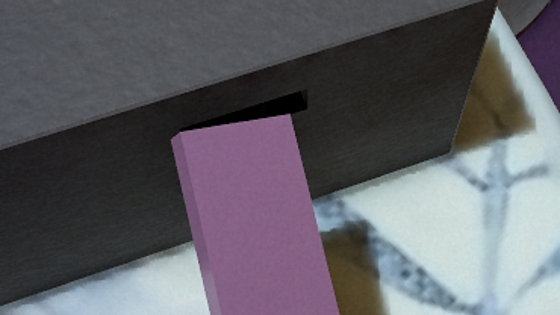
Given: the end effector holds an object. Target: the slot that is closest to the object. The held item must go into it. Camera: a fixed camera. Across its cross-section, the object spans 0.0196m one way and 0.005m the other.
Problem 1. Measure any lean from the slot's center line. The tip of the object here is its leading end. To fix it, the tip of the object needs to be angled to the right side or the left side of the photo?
It needs to be angled to the left side.
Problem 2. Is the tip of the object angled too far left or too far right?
Too far right
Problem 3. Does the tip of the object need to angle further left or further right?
Further left
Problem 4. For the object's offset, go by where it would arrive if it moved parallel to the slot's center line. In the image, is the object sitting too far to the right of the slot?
No
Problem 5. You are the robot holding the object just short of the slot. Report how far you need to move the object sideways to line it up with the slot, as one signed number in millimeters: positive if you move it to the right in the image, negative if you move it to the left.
+2.7 mm
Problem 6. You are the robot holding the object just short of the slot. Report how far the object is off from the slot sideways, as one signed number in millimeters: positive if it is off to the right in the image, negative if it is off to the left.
-2.7 mm
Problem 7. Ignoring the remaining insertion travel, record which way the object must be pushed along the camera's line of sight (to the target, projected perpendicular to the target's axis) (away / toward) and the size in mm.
Away, 14.6 mm
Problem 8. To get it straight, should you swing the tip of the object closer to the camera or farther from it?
farther
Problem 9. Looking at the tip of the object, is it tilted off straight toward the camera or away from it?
Toward
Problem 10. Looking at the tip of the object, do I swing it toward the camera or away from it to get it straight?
Away
